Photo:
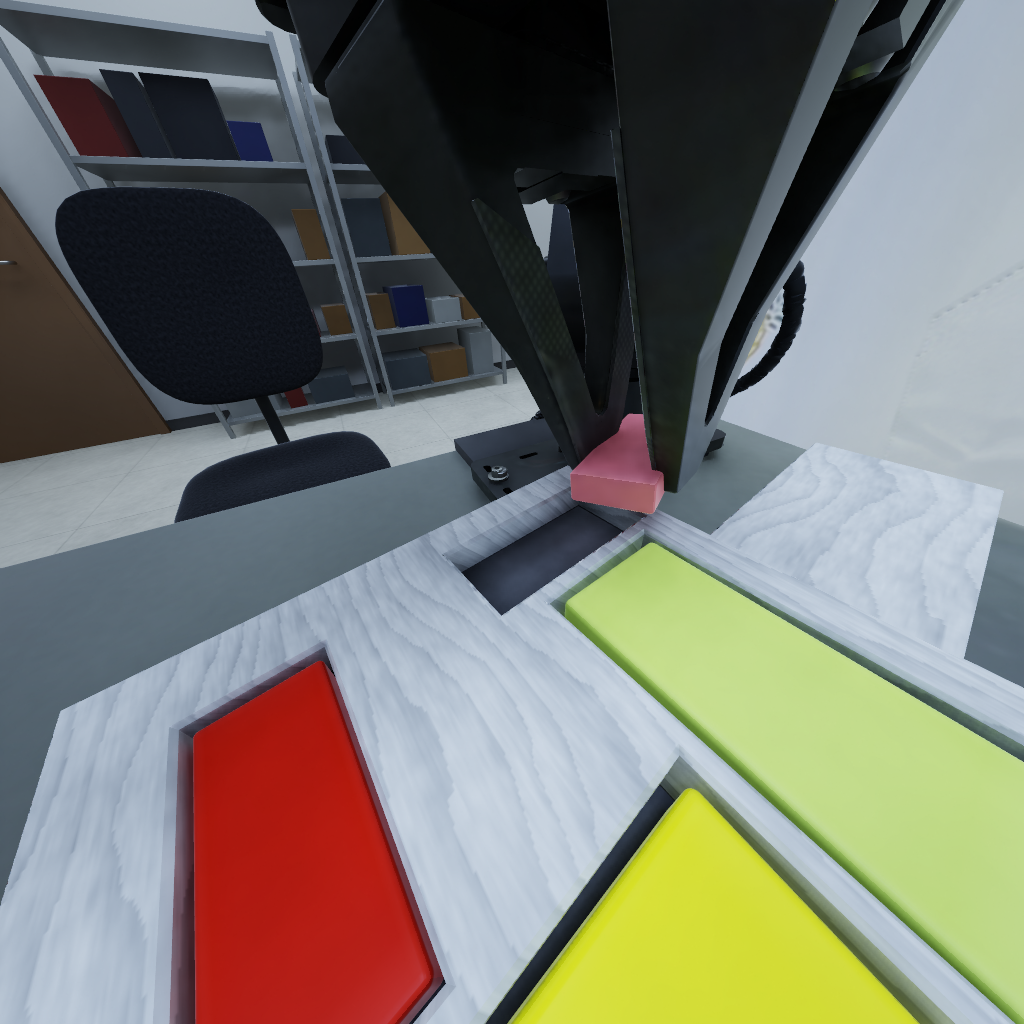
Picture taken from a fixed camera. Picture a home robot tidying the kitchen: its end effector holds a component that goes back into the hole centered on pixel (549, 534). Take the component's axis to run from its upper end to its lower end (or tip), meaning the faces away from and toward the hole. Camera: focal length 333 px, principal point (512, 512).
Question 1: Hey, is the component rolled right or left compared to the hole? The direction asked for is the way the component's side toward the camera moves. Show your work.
Across its lower end, its midline runs from (602, 463) to (675, 471)
Matched to the hole, that would run from (608, 459) to (670, 476)
So it's rolled about 19° right
Answer: Right

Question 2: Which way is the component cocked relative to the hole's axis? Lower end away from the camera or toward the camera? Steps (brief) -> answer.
Lower end at (637, 467)
10 mm back along its center line: (639, 431)
If it were straight, that would be at (644, 432)
The difference has a component of 0.9 px away from the camera
At about 1.63 px/mm, that's 0.9 / 1.63 = 0.6 mm
Its upper end leans asin(0.6 / 10) = 3° that way, so its lower end points toward the camera
Answer: Toward

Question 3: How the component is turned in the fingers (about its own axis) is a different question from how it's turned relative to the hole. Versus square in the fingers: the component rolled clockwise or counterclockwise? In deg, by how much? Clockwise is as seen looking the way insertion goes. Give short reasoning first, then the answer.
Across its lower end, its midline runs from (602, 463) to (675, 471)
Square in the fingers, that would run from (605, 461) to (673, 474)
So it's rolled about 10° counterclockwise
Answer: 10° counterclockwise

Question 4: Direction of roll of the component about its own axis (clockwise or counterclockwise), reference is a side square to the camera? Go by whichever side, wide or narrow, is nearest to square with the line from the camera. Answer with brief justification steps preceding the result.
Across its lower end, its midline runs from (602, 463) to (675, 471)
Square to the camera, that would run from (600, 467) to (676, 467)
So it's rolled about 15° clockwise
Answer: Clockwise

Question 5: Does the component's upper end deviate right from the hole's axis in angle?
No

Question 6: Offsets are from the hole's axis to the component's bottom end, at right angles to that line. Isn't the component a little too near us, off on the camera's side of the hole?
No

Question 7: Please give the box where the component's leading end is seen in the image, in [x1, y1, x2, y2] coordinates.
[570, 435, 691, 516]

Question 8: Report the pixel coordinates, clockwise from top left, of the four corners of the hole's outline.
(443, 554), (579, 482), (645, 515), (500, 616)

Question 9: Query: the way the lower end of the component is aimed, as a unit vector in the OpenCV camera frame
[0.15, 0.84, 0.53]

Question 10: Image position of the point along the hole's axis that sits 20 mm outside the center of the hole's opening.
(550, 461)

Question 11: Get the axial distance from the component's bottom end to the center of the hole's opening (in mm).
7.5

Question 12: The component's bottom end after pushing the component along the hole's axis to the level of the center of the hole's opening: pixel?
(632, 490)
